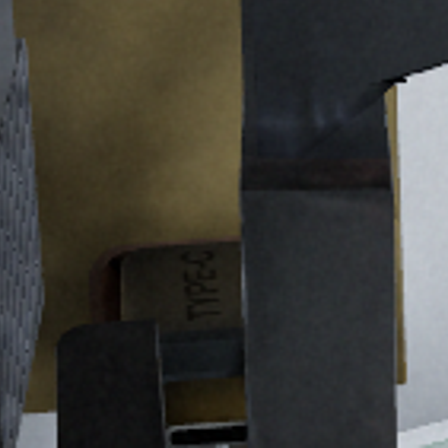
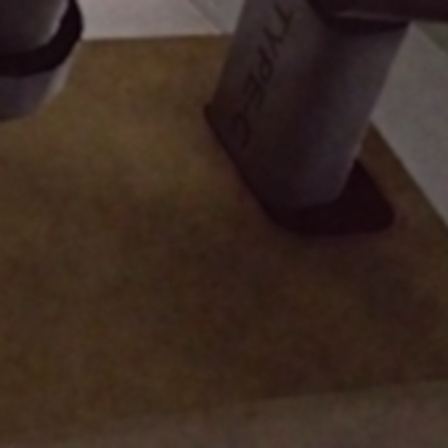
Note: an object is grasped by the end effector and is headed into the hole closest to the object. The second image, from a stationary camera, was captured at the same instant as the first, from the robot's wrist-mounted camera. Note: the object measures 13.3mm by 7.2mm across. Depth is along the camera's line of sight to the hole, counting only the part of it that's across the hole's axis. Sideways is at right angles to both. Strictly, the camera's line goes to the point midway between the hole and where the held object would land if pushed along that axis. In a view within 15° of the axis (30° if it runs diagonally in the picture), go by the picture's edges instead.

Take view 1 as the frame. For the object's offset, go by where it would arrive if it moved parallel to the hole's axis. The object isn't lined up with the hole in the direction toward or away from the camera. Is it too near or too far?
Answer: Too near

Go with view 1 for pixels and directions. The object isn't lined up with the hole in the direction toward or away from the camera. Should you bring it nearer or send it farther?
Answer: Farther

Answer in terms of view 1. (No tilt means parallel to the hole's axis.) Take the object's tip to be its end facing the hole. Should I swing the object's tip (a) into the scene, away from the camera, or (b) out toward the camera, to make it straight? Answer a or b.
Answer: b
